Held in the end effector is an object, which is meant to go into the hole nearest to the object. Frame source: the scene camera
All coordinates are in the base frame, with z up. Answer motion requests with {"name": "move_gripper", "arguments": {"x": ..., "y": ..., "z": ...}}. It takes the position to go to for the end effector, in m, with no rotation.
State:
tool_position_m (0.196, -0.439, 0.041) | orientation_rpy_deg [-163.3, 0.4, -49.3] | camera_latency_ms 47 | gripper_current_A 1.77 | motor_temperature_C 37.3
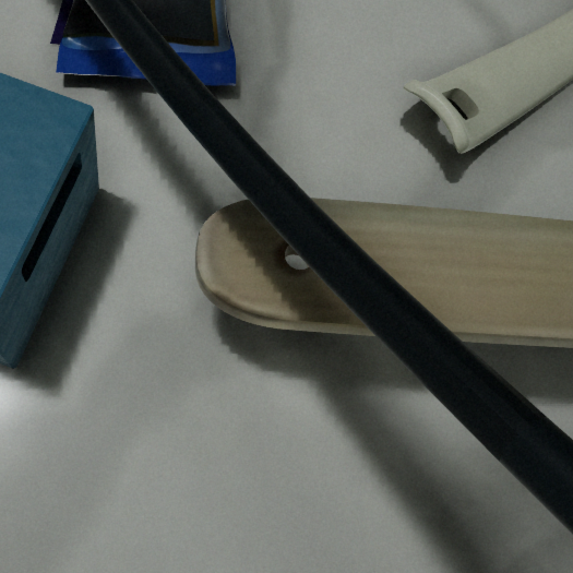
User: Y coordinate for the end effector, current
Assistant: -0.439 m
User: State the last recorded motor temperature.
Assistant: 37.3 C
